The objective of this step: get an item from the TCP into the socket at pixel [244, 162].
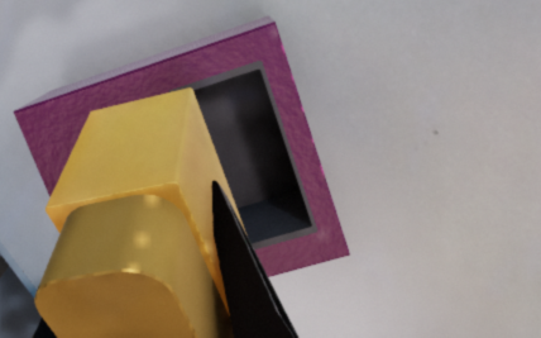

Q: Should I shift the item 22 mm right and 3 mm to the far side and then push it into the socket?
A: Not yet. Swing the item's tail end 3° left and 19° to the near side, pivoting on its leading end. Twist it 3° counterclockwise, as seen from its tail end. Then make that move, and guide it straight in.
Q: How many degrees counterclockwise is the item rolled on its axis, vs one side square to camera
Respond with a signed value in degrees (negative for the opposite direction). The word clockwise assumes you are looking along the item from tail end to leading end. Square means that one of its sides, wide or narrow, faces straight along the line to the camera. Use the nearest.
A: 26
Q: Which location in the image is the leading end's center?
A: (175, 181)
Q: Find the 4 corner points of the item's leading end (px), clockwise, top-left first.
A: (89, 111), (192, 86), (249, 241), (162, 256)
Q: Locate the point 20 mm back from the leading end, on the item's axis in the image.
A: (167, 231)
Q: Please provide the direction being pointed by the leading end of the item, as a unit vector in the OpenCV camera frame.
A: [0.06, -0.51, 0.86]
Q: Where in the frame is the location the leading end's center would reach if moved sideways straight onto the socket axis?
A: (245, 200)
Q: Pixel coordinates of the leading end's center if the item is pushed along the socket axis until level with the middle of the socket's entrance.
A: (186, 147)
